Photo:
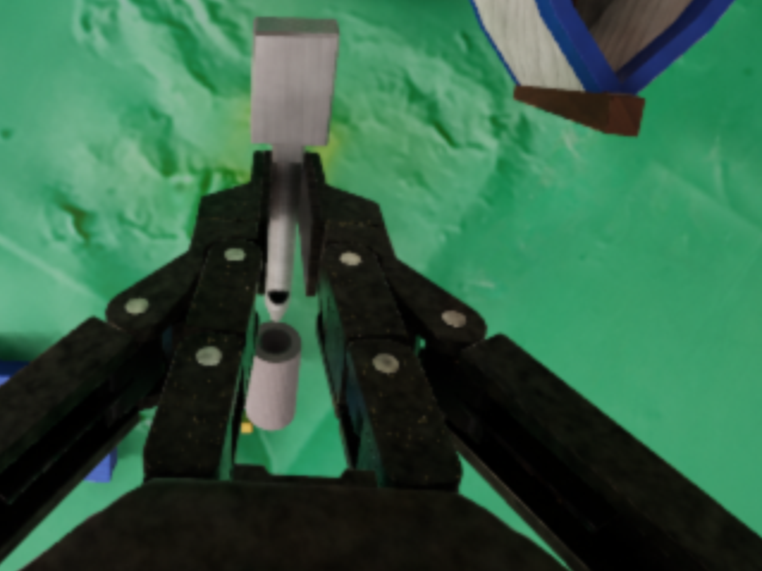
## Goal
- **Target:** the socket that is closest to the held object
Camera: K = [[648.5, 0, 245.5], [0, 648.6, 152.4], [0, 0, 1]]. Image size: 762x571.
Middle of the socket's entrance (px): [274, 341]
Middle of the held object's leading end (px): [276, 318]
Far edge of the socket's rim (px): [275, 330]
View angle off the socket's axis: 41 degrees
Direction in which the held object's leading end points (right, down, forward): [-0.02, 0.81, 0.59]
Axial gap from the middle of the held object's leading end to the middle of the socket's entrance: 15.2 mm
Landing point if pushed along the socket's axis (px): [274, 351]

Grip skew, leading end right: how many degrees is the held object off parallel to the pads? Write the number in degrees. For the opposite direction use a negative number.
0

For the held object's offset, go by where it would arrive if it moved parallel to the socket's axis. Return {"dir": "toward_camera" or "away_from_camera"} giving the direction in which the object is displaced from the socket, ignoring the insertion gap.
{"dir": "toward_camera"}

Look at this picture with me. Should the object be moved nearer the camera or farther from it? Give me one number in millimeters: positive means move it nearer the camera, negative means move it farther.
-4.1 mm

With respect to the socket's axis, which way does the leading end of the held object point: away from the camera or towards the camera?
Away

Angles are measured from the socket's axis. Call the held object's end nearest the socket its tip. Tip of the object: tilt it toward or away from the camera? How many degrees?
Toward, 4°
